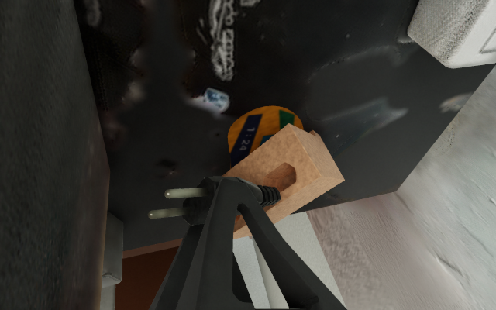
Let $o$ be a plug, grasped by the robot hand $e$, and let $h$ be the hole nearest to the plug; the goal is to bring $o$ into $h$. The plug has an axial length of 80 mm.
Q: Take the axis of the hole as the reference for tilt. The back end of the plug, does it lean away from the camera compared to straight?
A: Yes

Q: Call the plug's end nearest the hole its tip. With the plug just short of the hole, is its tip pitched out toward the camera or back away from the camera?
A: Out toward the camera

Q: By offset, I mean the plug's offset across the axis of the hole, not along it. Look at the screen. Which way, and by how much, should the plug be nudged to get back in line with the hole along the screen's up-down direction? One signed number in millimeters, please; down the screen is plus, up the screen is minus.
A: -10.5 mm

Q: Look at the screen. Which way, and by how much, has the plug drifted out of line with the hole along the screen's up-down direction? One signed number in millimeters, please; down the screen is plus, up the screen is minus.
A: +10.5 mm

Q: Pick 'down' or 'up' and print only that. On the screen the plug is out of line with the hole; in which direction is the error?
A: down

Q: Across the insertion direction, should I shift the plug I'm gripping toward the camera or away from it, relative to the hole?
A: I should shift it toward the camera.

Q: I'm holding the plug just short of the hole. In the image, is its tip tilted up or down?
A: Up
